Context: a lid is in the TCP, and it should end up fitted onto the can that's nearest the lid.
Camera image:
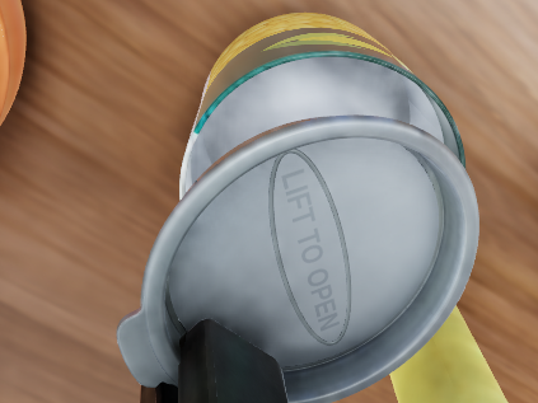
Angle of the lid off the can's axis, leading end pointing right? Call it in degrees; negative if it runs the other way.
-11

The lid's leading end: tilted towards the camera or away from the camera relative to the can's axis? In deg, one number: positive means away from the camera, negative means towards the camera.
-8

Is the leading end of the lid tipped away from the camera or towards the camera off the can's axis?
towards

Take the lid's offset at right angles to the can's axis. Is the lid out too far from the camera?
Yes

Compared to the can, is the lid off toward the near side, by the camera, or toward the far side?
Toward the far side, 4.2 mm.

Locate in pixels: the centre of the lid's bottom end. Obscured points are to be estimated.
[312, 252]

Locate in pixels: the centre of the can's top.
[326, 191]

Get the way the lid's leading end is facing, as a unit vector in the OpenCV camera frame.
[-0.32, -0.38, 0.87]

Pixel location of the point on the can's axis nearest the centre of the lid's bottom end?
[336, 227]

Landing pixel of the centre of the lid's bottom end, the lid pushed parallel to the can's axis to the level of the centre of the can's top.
[305, 213]
